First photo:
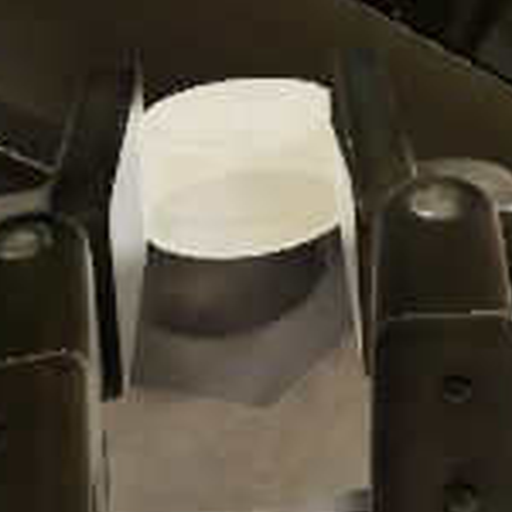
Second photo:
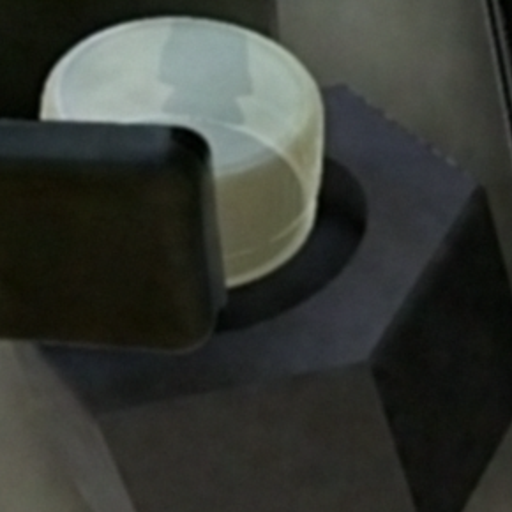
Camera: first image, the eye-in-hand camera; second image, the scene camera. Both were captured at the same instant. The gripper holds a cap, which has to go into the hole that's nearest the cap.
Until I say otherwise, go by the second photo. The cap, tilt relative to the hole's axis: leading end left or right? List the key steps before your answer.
Leading end at (177, 198)
10 mm back along its center line: (182, 118)
If it were straight, that would be at (148, 118)
The difference has a component of 31.9 px right
At about 10.54 px/mm, that's 31.9 / 10.54 = 3.0 mm
Its tail end leans asin(3.0 / 10) = 17° that way, so its leading end points left
=> Left

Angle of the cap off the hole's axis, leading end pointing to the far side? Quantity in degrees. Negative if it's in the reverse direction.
7

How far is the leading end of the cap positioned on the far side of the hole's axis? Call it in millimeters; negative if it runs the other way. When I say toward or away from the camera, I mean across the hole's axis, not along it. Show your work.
The second photo: leading end at (177, 198), hole at (229, 236)
The first photo: leading end at (246, 209), hole at (222, 248)
Let g be the gap along the axis, d the offset away from the second photo's camera, and s the offset to the right in the second photo
s ≈ -3.5 mm
In the second photo it looks 5.1 mm out along the axis: 0.79 g + 0.61 d + 0.01 s = 5.1
In the first photo it looks 3.3 mm across the axis (right is positive): -0.93 d - 0.36 s = 3.3
Solving: g = 8.2 mm, d = -2.2 mm
=> -2.2
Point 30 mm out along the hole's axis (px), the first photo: (211, 55)
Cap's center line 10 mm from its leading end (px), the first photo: (241, 131)
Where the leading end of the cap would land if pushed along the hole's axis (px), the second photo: (200, 260)
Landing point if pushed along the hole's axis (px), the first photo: (249, 259)
